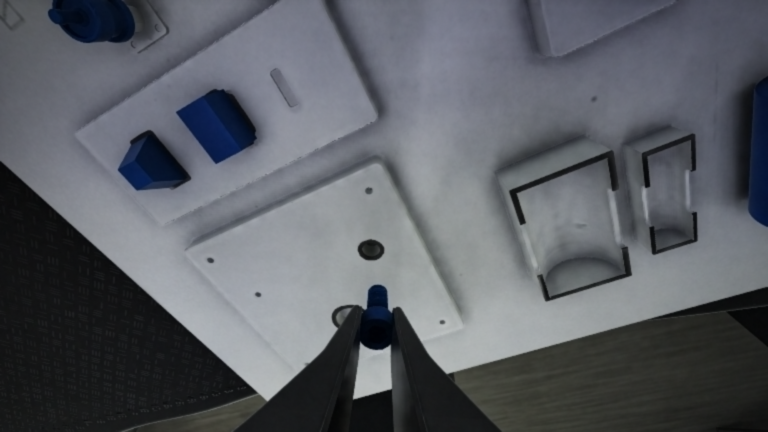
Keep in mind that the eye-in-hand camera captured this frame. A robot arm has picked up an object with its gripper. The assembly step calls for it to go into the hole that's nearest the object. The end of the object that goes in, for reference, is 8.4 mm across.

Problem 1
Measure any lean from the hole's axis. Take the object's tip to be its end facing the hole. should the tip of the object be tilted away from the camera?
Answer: no

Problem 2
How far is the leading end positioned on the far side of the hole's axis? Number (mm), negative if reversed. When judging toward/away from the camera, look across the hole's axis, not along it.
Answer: 3.1

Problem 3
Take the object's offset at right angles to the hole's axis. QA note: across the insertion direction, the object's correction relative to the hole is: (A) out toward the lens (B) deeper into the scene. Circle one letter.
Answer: A
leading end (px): (377, 292)
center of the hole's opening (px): (371, 250)
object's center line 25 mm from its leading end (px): (376, 329)
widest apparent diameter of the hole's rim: 18 px
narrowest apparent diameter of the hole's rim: 15 px
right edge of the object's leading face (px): (387, 293)
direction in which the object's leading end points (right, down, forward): [0.00, -0.29, 0.96]
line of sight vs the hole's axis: 36°
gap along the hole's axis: 25.8 mm
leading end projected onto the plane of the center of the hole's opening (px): (379, 256)
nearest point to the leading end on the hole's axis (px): (367, 286)
